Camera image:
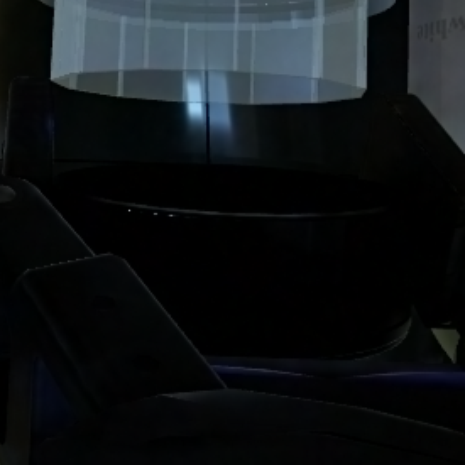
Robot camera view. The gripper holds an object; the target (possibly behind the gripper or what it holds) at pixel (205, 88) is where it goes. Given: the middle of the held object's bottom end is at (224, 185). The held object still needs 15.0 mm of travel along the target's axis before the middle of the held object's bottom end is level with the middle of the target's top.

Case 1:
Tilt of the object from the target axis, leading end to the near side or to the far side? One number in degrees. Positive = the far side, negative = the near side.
-9

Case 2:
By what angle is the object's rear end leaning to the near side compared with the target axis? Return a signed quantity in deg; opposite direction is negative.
-9

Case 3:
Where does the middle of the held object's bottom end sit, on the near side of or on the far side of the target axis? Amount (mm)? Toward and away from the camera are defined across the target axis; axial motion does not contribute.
Hard to tell from this view: probably between 3.0 mm to the near side and 8.0 mm to the far side. I'd look again from closer, or from another side.

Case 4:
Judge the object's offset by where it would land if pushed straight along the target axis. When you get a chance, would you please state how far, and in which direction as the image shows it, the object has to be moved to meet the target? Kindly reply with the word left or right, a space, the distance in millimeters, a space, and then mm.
left 3.5 mm

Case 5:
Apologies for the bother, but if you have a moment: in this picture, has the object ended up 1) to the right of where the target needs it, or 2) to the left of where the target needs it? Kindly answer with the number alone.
1

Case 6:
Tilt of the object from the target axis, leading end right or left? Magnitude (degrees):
0°

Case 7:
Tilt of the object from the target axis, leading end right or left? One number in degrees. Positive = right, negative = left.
0
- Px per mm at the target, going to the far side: 0.7
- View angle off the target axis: 84°
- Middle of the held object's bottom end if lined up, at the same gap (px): (202, 183)
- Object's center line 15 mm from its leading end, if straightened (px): (221, 283)
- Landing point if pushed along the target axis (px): (227, 89)
